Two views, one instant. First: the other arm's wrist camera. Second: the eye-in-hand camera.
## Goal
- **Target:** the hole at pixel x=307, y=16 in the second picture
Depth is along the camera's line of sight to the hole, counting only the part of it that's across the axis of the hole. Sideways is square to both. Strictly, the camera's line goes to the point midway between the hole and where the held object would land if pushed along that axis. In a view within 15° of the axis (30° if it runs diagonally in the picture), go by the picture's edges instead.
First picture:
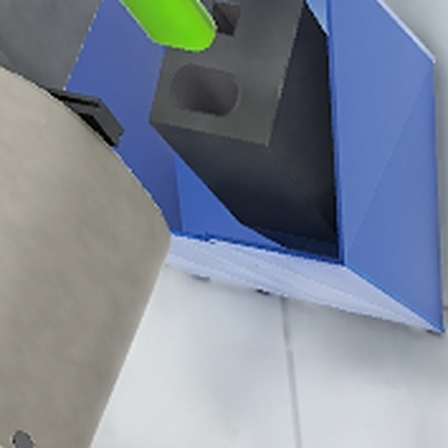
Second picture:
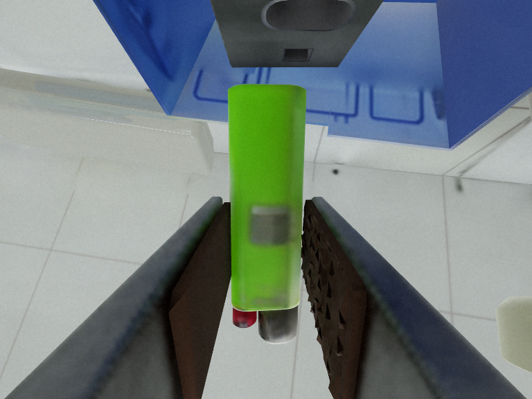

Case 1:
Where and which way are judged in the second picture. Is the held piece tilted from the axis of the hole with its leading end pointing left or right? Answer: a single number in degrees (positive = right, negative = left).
0
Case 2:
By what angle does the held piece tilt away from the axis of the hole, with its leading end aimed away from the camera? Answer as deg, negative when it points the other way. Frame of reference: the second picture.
0
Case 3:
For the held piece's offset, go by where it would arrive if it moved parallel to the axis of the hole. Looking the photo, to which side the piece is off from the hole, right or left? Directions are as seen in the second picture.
Left
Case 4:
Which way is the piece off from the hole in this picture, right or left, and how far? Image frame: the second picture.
Left, 13 mm
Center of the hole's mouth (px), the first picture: [206, 91]
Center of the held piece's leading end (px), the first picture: [185, 32]
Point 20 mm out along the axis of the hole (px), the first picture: [157, 30]
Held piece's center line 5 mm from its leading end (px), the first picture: [173, 15]
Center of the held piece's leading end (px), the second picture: [267, 87]
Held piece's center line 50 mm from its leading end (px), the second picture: [266, 239]
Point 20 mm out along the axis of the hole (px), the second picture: [306, 82]
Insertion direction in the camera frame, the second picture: [0.00, -0.99, -0.10]
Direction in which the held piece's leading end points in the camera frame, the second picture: [0.00, -0.99, -0.11]
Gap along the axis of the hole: 21 mm
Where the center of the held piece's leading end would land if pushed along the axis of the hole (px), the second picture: [266, 16]
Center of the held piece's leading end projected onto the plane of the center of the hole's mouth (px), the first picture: [236, 97]
